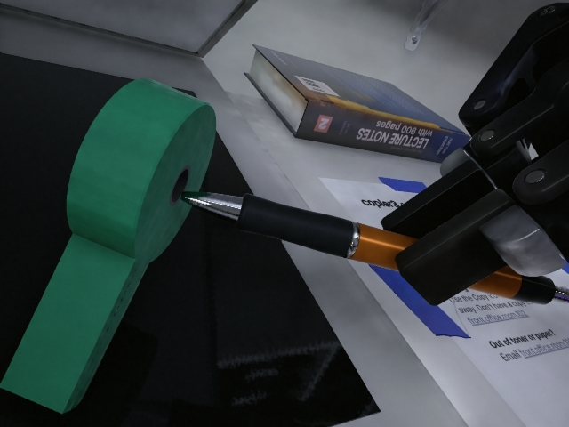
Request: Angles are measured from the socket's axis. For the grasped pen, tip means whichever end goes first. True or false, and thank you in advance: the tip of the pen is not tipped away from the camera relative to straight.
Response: True
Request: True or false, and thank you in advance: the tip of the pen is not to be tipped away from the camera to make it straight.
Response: False
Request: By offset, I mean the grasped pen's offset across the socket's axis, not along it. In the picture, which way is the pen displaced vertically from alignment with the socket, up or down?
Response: Down
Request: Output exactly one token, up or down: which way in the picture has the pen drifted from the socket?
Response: down
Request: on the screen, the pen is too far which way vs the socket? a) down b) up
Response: a
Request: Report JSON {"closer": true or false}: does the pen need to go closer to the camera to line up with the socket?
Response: {"closer": false}
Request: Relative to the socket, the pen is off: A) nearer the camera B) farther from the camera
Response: A
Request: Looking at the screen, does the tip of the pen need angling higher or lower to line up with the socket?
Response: Higher
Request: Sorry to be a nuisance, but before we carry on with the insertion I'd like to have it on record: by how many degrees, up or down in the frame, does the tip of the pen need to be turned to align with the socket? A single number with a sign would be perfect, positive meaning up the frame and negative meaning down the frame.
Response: +8.2°
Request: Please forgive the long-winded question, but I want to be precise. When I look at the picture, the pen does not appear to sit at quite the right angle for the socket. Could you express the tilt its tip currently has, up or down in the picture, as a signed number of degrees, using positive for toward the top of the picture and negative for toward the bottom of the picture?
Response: -8.2°
